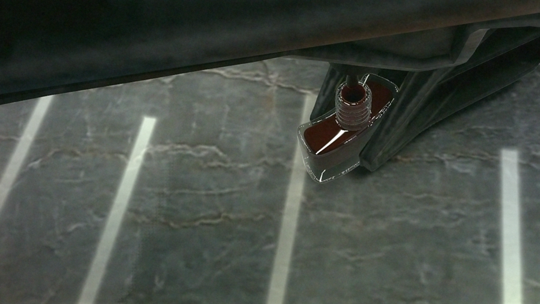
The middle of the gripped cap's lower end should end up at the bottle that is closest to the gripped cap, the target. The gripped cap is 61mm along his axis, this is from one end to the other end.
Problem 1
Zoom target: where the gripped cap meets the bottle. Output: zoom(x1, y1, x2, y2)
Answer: zoom(290, 30, 390, 130)
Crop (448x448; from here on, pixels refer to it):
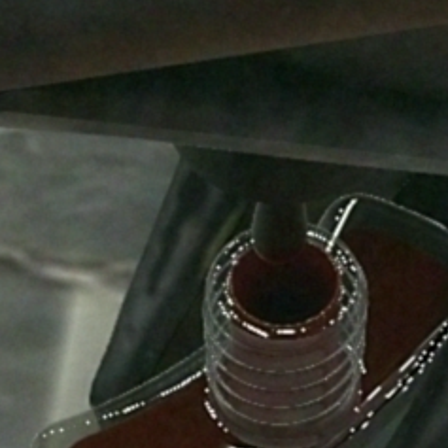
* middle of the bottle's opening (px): (284, 280)
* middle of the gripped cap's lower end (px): (278, 242)
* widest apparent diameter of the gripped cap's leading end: 55 px
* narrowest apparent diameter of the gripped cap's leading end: 50 px
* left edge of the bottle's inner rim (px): (232, 279)
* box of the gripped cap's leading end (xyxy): [251, 217, 306, 267]
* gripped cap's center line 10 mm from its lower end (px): (281, 187)
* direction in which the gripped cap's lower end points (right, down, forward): [0.16, 0.22, 0.96]
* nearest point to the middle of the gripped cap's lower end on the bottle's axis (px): (285, 264)
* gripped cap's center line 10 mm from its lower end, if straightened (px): (282, 158)
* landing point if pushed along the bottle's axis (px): (278, 259)

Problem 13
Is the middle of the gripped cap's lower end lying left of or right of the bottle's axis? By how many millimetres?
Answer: left, 1 mm

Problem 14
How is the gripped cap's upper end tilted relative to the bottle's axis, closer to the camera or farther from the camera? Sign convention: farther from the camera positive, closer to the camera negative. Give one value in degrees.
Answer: -13

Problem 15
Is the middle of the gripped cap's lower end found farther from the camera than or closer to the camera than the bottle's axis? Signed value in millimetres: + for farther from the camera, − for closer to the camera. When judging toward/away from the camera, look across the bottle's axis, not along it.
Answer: 2

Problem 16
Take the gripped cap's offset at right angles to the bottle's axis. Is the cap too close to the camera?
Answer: No.
